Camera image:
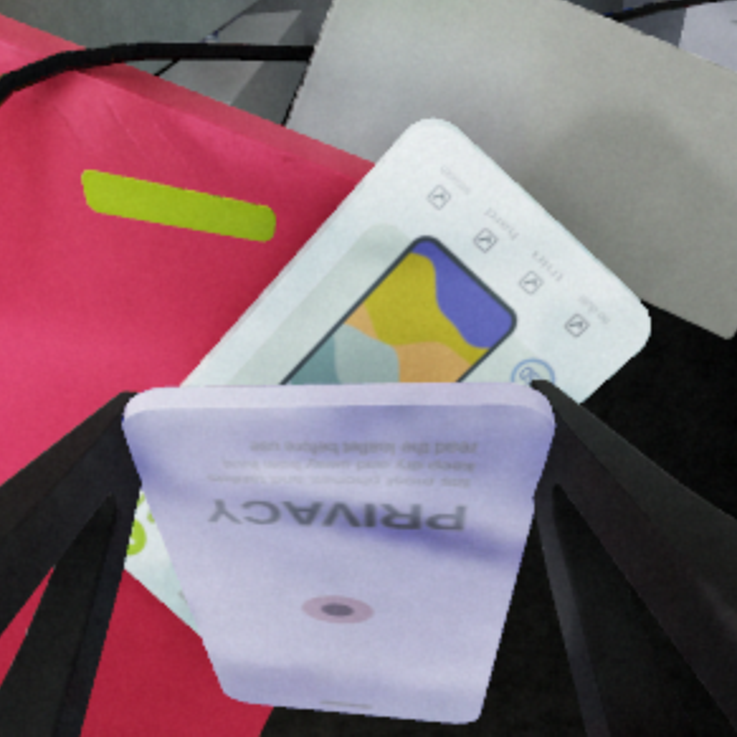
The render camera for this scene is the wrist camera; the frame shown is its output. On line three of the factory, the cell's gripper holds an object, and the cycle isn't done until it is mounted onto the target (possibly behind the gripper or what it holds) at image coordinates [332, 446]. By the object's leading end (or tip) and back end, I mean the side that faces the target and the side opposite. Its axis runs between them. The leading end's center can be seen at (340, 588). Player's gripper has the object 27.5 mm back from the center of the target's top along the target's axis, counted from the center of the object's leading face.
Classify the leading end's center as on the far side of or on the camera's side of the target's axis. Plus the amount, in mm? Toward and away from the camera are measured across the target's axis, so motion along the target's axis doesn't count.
10.9 mm to the far side
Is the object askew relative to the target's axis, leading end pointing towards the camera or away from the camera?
towards
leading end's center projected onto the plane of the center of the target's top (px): (344, 482)
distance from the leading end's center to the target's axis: 11.4 mm
